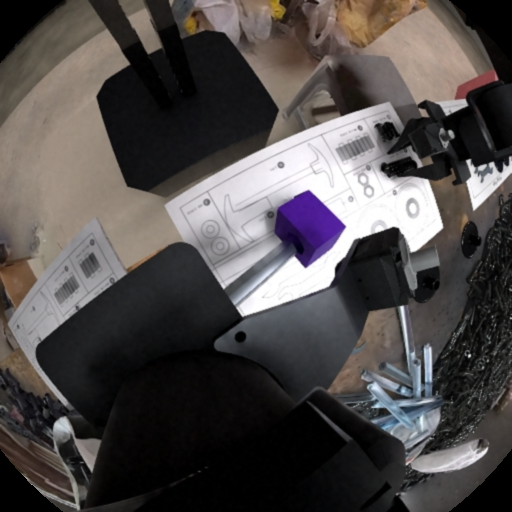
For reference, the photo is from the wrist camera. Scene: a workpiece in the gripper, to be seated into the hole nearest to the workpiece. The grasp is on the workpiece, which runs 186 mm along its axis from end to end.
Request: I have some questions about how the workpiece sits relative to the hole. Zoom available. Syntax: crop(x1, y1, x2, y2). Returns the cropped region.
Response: crop(230, 190, 350, 310)
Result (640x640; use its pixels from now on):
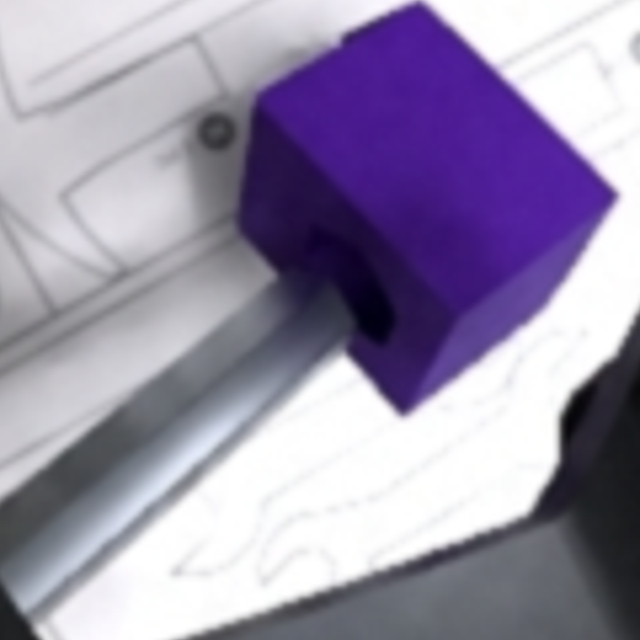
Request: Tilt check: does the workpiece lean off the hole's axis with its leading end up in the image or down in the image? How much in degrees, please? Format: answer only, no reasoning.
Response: 5.0° up
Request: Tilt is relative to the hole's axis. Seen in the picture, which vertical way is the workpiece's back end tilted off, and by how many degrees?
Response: Down, 5.0°
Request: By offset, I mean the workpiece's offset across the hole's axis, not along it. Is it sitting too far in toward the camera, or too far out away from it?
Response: Too far out away from it
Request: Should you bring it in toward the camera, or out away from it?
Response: In toward the camera
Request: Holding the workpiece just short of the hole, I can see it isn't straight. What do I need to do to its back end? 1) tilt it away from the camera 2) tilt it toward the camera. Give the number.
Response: 1
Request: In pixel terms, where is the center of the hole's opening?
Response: (349, 286)
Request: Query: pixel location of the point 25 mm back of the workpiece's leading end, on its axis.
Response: (224, 389)
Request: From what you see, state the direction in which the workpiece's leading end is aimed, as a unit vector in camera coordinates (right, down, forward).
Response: [0.69, -0.54, 0.49]
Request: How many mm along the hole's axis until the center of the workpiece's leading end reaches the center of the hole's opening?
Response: 4.6 mm
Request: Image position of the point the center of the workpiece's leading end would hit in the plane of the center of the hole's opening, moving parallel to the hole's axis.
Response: (336, 296)
